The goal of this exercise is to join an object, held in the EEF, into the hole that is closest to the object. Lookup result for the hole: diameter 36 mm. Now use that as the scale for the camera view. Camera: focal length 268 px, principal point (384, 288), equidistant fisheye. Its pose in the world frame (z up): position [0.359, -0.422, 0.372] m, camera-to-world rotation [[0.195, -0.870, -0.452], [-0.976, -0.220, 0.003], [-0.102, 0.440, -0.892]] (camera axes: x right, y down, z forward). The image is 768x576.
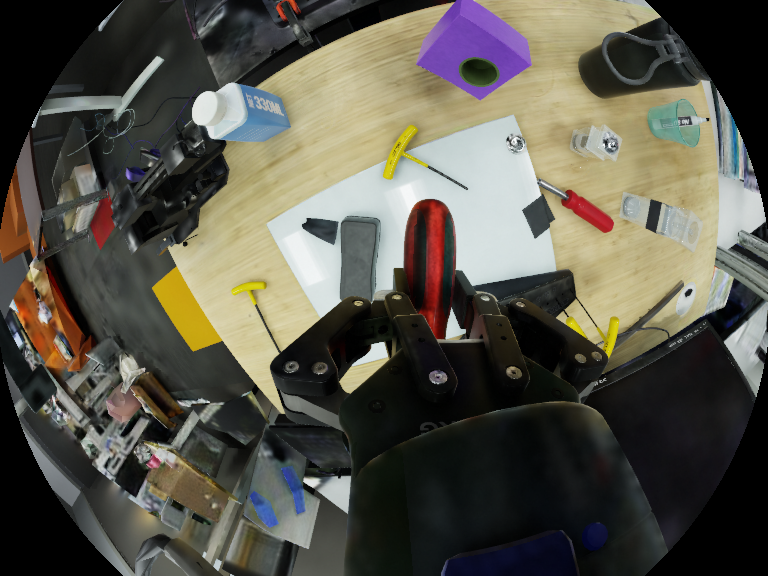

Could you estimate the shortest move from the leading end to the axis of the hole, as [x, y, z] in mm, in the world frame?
[-6.9, -27.0, -12.0]

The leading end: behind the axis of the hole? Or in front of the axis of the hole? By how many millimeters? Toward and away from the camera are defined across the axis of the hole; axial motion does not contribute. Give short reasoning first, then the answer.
Leading end at (430, 201), hole at (478, 72)
Gap along the axis ≈ 165.8 mm
Pushed straight in, it lands at (455, 55)
Its miss has a component of 13.4 px toward the viewer
Scale that way ≈ 0.73 px/mm
Offset = 13.4 / 0.73 = 18.4 mm
Answer: 18.4 mm in front

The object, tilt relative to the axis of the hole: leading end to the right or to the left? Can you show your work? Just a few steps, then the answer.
Leading end at (430, 201)
50 mm back along its center line: (429, 276)
If it were straight, that would be at (415, 274)
The difference has a component of 13.8 px to the right
At about 1.59 px/mm, that's 13.8 / 1.59 = 8.7 mm
Its tail end leans asin(8.7 / 50) = 10° that way, so its leading end points to the left
Answer: left

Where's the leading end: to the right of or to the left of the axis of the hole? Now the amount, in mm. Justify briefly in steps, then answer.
Leading end at (430, 201), hole at (478, 72)
Gap along the axis ≈ 165.8 mm
Pushed straight in, it lands at (455, 55)
Its miss has a component of 25.0 px to the left
Scale that way ≈ 1.03 px/mm
Offset = 25.0 / 1.03 = 24.3 mm
Answer: 24.3 mm left

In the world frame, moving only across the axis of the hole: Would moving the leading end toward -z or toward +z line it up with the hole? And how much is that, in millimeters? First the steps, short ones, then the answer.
Move to the right ≈ 24.2 mm, along [0.09, -0.98, 0.15]
Move away from the viewer ≈ 18.3 mm, along [-0.49, -0.17, -0.85]
z: 24.2 × 0.15 + 18.3 × -0.85 = -11.9 mm
Answer: 11.9 mm -z
